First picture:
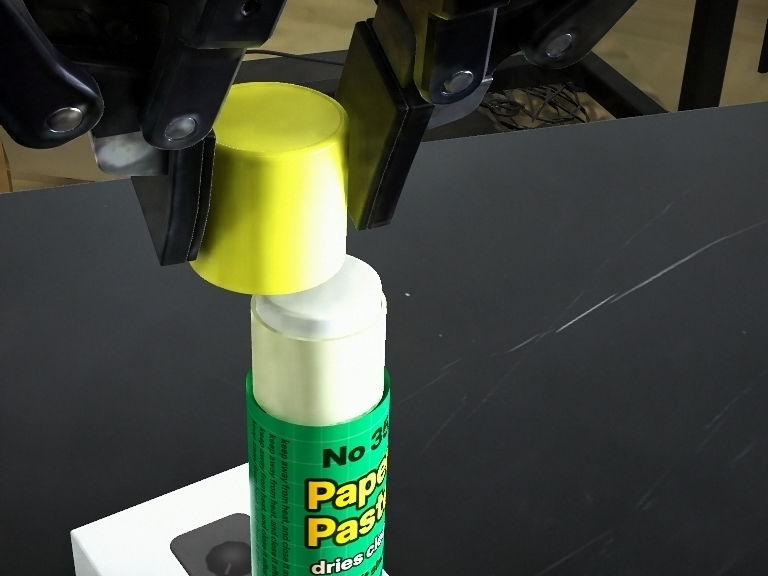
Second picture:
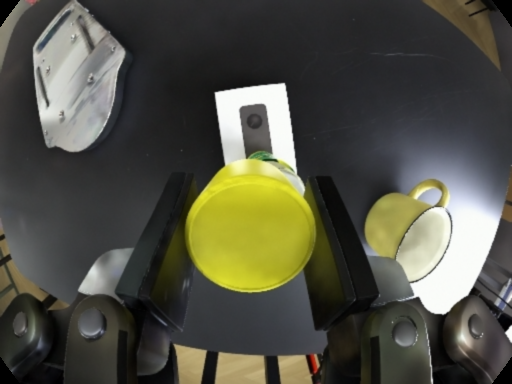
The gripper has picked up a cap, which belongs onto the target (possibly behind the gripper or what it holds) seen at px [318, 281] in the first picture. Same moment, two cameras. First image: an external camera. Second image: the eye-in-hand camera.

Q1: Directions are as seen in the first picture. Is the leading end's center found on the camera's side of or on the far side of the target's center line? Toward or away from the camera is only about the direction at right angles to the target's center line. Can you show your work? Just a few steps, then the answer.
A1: The first picture: leading end at [266, 251], target at [318, 281]
The second picture: leading end at [249, 202], target at [275, 201]
Let g be the gap along the axis, d the offset away from the first picture's camera, and s the offset to the right in the first picture
s ≈ -10.1 mm
In the first picture it looks 5.7 mm out along the axis: 0.84 g + 0.54 d + 0.01 s = 5.7
In the second picture it looks -3.1 mm out along the axis: 0.3 g - 0.68 d + 0.67 s = -3.1
Solving: g = 8.1 mm, d = -1.8 mm
Answer: camera's side
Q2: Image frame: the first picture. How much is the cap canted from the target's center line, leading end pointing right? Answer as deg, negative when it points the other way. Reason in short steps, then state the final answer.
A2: Leading end at [266, 251]
20 mm back along its center line: [266, 159]
If it were straight, that would be at [264, 158]
The difference has a component of 2.3 px right
At about 5.45 px/mm, that's 2.3 / 5.45 = 0.4 mm
Its back end leans asin(0.4 / 20) = 1° that way, so its leading end points left
Answer: -1
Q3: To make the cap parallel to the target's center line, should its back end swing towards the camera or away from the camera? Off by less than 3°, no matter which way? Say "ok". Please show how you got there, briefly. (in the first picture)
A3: If it were straight, the cap would be seen about 59° from end-on
It's seen about 57° from end-on
Its back end leans 59 - 57 = 2° towards the camera, so its leading end points away from the camera
Answer: ok
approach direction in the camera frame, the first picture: [-0.03, 0.84, 0.54]
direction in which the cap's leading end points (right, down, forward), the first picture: [-0.05, 0.83, 0.56]
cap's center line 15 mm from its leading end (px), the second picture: [250, 219]
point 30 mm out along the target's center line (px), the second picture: [288, 234]
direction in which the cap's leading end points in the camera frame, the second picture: [-0.04, -0.26, 0.97]
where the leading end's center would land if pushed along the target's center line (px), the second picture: [249, 196]
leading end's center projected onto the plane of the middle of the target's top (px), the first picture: [267, 286]
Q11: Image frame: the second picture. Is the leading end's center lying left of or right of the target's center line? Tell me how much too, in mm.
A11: 9.4 mm left
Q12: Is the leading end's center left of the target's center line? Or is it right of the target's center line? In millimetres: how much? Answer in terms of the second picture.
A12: 9.4 mm left
